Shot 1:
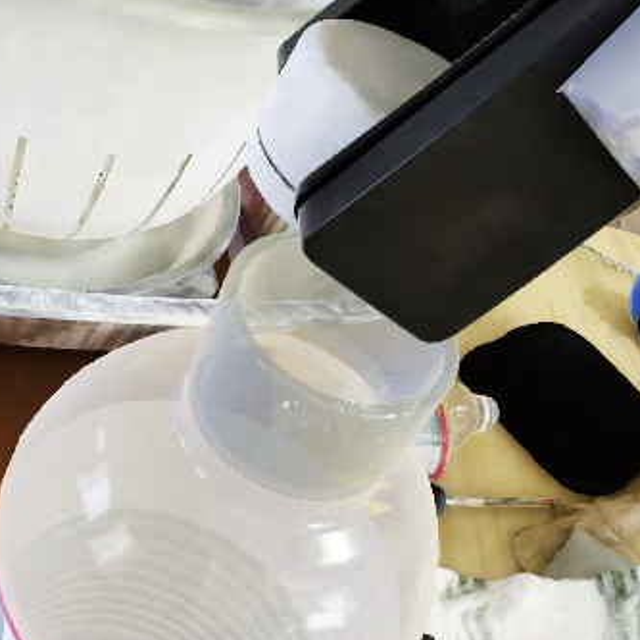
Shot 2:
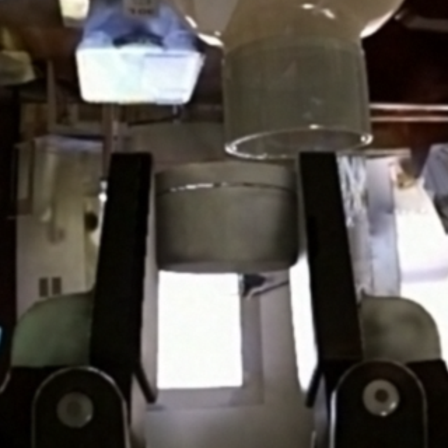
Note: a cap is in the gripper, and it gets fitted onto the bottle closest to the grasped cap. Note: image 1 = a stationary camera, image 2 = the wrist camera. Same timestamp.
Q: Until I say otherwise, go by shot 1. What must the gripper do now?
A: Swing the cap's back end 4° left and 3° towards the camera, pivoting on its leading end. Move the cap 5.6 mm right and 12.2 mm towards the camera. Then slide it straight on.
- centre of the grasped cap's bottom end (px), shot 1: [351, 192]
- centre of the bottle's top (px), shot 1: [347, 314]
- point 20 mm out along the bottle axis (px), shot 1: [428, 164]
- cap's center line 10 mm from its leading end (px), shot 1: [393, 122]
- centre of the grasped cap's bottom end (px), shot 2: [223, 181]
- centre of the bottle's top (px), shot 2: [298, 145]
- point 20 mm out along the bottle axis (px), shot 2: [305, 258]
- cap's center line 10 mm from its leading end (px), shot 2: [225, 237]
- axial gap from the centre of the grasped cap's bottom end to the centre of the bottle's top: 5.9 mm
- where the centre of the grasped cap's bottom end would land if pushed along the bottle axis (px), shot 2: [222, 147]
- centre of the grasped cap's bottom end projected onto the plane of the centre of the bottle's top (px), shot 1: [332, 231]

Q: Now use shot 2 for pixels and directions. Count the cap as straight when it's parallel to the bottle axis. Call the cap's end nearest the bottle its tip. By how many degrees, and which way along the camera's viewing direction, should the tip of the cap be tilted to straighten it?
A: 5° toward the camera

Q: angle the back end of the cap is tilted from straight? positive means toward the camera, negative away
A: +5°
